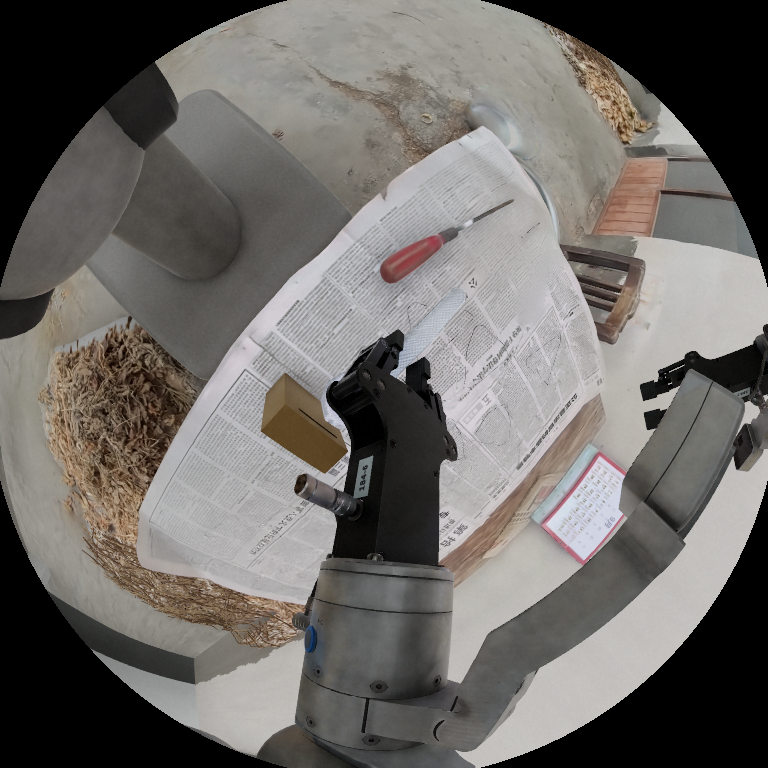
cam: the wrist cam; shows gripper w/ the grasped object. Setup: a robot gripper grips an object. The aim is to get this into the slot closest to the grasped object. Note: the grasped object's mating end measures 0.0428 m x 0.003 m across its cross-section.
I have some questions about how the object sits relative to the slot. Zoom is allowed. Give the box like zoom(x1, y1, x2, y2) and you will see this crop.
zoom(270, 280, 480, 490)
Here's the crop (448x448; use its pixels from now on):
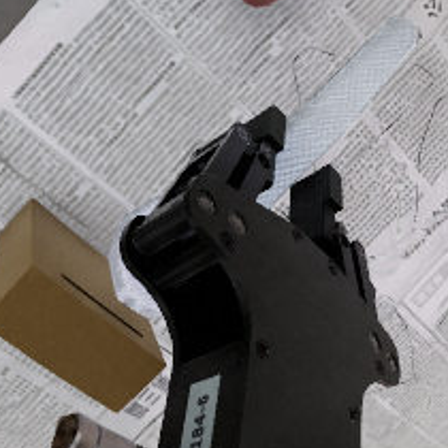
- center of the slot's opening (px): (103, 307)
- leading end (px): (129, 307)
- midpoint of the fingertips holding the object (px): (288, 158)
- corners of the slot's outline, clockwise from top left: (60, 272), (142, 334), (143, 339), (61, 276)
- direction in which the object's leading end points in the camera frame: [-0.71, 0.70, 0.12]

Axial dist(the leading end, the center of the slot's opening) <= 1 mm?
no
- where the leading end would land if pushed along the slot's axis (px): (113, 324)

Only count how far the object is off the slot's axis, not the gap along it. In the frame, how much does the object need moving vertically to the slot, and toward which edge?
7.3 mm, toward the top edge

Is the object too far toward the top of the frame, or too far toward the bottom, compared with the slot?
Too far toward the bottom

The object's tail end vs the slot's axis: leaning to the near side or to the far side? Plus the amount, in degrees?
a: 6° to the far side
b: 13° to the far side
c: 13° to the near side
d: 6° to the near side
d

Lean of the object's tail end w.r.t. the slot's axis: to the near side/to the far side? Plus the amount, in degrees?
near side, 6°

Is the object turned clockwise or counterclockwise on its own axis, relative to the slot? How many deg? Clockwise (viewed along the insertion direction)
clockwise, 1°

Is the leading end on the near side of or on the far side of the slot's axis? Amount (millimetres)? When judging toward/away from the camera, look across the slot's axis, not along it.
Hard to tell from this view: somewhere between 13.0 mm to the near side and 0.0 mm. A closer look or another angle would help.
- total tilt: 6°
